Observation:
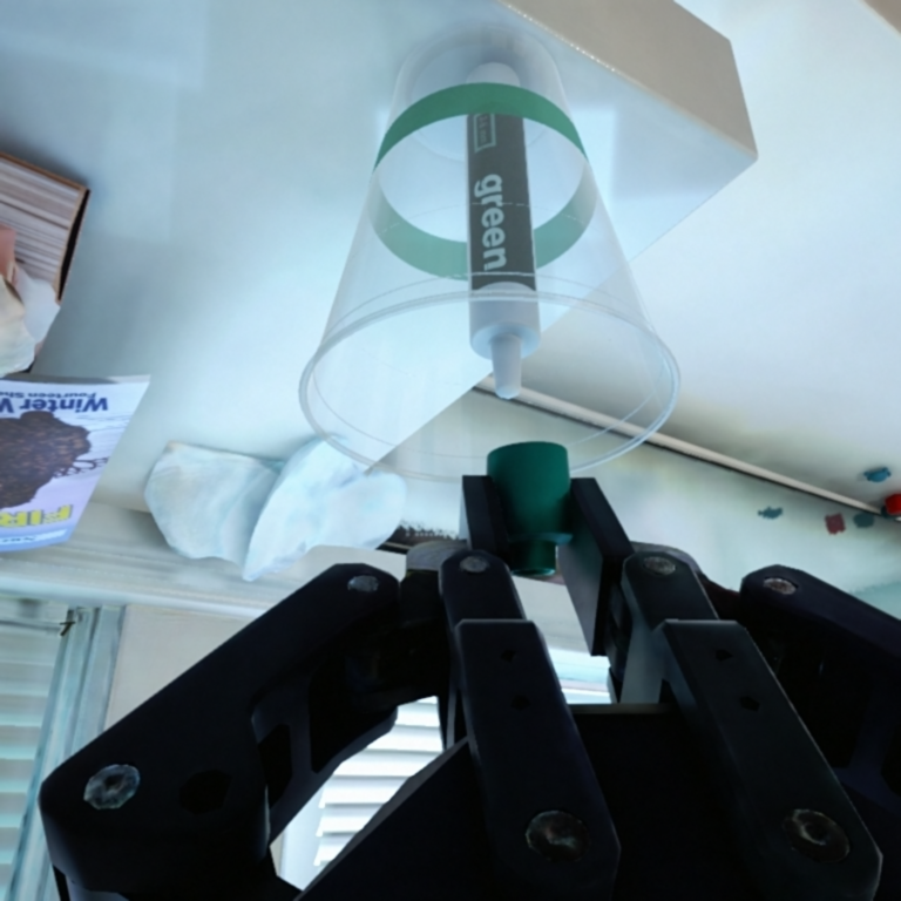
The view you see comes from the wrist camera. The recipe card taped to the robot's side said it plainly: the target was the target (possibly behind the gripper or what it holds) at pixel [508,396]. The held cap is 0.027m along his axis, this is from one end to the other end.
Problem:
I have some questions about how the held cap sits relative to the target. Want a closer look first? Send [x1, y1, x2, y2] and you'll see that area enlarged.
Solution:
[370, 300, 670, 600]
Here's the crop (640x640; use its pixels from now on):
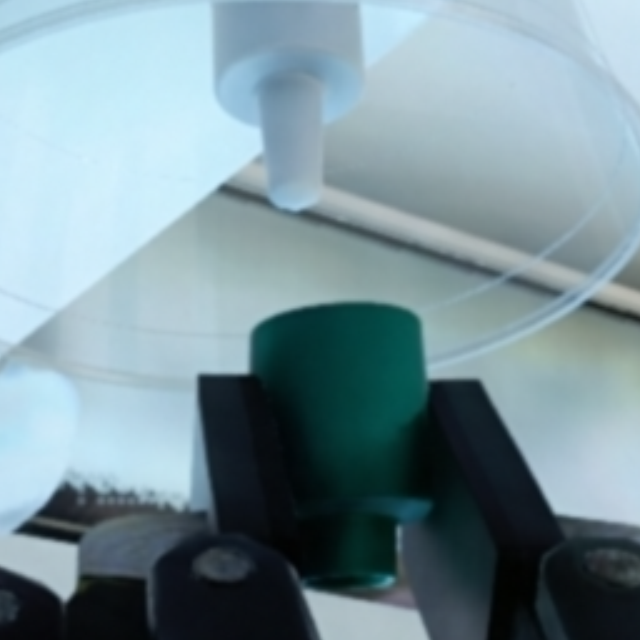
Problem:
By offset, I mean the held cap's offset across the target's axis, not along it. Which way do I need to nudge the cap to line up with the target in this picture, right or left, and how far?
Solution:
Left, 3.6 mm
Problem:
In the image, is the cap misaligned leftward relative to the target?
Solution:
No
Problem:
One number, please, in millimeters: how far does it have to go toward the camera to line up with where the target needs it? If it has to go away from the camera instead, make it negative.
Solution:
-4.3 mm
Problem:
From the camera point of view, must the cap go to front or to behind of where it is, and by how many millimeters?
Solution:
To behind, 4.3 mm
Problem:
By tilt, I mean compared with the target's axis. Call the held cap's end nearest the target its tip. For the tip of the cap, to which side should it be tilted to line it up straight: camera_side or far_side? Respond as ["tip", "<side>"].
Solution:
["tip", "far_side"]
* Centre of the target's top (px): [295, 206]
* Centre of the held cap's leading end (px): [334, 325]
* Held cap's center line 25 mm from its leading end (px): [343, 560]
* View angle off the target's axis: 60°
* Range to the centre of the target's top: 18.4 cm
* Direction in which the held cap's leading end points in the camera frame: [-0.01, -0.95, 0.32]
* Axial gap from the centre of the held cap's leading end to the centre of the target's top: 17.2 mm
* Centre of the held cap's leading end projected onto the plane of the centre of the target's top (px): [326, 184]
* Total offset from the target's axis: 5.6 mm
